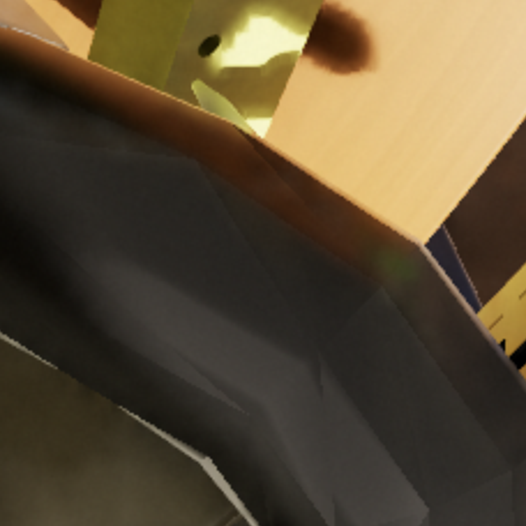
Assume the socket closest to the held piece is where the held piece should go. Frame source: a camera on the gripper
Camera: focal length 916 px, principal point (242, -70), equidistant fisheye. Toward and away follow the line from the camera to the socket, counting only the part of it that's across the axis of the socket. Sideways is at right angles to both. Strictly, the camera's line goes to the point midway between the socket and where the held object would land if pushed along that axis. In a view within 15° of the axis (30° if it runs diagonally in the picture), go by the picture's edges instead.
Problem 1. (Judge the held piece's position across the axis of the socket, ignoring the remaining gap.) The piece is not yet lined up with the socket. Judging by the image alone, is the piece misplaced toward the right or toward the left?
Toward the left
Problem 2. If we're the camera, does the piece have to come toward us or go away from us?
toward us
